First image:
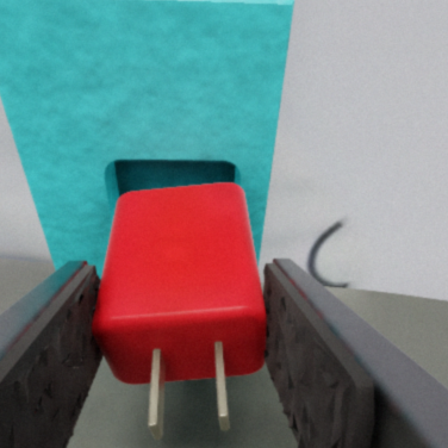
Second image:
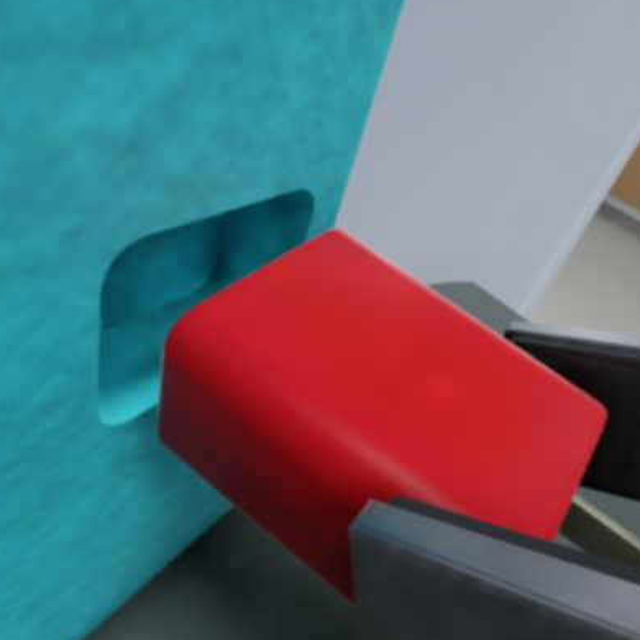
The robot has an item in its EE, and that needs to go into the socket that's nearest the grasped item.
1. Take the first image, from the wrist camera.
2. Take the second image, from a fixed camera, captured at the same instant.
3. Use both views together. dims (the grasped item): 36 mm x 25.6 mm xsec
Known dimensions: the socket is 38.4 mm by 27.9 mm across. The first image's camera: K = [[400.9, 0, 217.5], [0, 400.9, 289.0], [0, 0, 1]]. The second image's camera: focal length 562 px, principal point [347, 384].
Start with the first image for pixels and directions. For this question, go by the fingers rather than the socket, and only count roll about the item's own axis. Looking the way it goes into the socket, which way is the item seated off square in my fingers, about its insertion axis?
Counterclockwise
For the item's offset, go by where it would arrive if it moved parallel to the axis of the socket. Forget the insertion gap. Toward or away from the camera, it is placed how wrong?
Too far away from the camera
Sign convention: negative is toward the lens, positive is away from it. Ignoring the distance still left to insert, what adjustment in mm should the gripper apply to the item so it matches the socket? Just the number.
-3.0
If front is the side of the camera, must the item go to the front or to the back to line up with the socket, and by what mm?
To the front, 3.0 mm.
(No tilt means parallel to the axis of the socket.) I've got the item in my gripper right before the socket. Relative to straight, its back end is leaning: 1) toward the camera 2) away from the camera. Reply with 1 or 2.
2
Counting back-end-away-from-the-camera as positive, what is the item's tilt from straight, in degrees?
3.6 degrees
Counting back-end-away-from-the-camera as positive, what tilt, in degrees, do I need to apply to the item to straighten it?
-3.6 degrees
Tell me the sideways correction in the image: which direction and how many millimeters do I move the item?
Left, 3.2 mm
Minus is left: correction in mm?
-3.2 mm
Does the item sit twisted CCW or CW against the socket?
It sits twisted 6.6° CCW.
